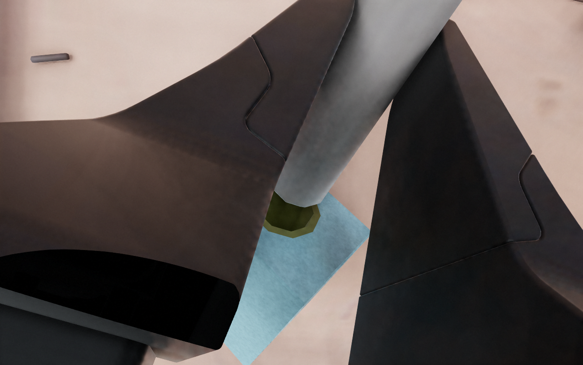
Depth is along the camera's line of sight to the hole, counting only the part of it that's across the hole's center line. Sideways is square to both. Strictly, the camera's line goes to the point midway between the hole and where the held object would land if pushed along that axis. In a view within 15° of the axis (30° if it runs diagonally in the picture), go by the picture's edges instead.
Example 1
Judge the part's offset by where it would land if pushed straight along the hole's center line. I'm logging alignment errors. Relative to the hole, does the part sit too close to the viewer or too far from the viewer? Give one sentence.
It sits too far from the viewer.
